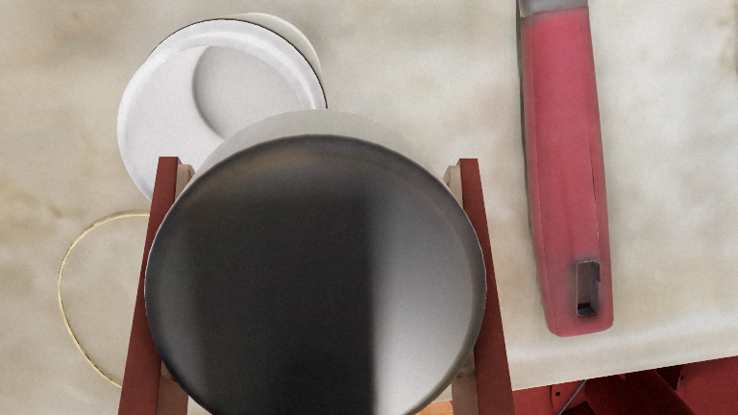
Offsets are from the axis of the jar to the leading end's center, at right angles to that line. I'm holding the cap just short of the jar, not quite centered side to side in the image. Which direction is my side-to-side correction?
Leftward.

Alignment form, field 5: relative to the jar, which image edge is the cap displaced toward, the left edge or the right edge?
Right edge

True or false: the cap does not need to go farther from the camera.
True

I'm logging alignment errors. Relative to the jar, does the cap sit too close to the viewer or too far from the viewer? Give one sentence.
It sits too far from the viewer.
